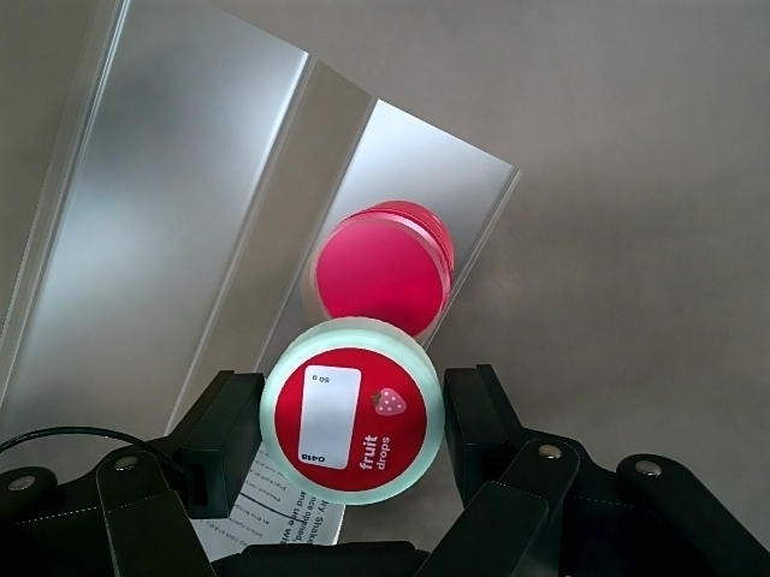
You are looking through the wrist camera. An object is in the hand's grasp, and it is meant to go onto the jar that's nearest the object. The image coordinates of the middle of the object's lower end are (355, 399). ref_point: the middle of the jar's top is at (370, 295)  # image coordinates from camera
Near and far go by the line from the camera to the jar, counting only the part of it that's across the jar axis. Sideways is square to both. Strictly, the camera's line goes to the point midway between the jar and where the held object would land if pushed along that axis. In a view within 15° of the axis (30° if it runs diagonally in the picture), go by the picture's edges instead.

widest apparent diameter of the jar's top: 144 px
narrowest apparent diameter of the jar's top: 137 px
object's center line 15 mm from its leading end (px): (352, 418)
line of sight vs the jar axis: 17°
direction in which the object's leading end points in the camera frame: [0.00, -0.16, 0.99]
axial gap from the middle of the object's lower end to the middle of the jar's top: 9 mm
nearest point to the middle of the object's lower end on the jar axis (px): (365, 302)
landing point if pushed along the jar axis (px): (360, 386)
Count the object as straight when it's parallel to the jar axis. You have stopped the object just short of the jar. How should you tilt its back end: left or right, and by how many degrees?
Left, 5°
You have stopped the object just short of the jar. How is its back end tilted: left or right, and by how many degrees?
Right, 5°
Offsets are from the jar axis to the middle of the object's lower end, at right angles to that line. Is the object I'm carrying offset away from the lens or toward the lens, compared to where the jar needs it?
It's offset away from the lens.
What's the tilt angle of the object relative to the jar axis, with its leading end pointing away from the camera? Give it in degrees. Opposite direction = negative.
7
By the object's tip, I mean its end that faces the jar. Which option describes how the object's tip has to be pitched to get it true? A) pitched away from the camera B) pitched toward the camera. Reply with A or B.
B
